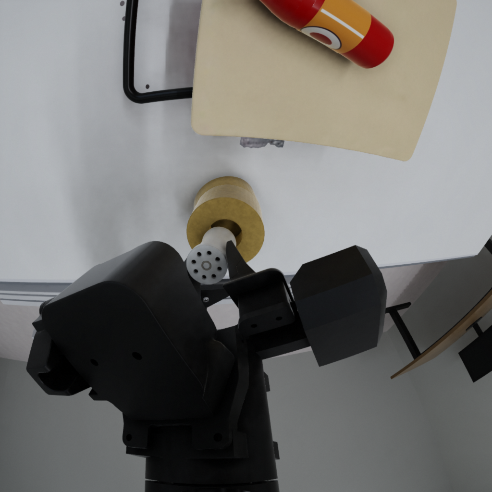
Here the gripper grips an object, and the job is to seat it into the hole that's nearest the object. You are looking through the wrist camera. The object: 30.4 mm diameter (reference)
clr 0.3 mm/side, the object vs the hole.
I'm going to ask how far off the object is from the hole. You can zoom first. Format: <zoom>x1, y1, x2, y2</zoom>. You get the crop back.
<zoom>150, 190, 290, 330</zoom>
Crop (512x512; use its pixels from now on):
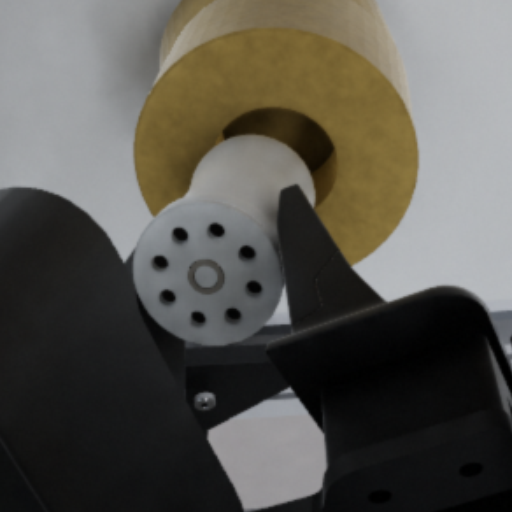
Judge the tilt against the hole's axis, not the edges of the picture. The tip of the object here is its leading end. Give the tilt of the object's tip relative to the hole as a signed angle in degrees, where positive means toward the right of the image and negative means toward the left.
+6°
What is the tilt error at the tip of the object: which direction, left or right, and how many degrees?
Right, 6°
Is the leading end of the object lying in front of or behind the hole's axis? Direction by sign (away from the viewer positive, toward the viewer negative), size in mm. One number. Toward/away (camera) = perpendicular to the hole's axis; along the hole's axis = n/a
7
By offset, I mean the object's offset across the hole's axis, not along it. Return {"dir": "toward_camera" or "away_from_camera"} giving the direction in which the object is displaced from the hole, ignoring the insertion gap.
{"dir": "away_from_camera"}
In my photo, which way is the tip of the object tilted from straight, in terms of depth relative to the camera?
Away from the camera
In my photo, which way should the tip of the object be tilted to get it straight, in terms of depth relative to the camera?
Toward the camera
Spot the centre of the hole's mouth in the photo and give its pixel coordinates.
[274, 165]
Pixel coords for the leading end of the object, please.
[254, 193]
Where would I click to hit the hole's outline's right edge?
[336, 176]
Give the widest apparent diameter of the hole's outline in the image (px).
126 px
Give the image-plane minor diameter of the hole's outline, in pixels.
112 px
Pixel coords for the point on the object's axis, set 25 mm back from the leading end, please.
[235, 225]
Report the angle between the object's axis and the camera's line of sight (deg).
19 degrees
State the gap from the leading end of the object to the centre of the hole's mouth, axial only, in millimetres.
4 mm
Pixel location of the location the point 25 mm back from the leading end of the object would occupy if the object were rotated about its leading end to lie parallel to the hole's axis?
[244, 247]
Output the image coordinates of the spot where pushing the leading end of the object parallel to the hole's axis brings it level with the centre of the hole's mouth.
[255, 186]
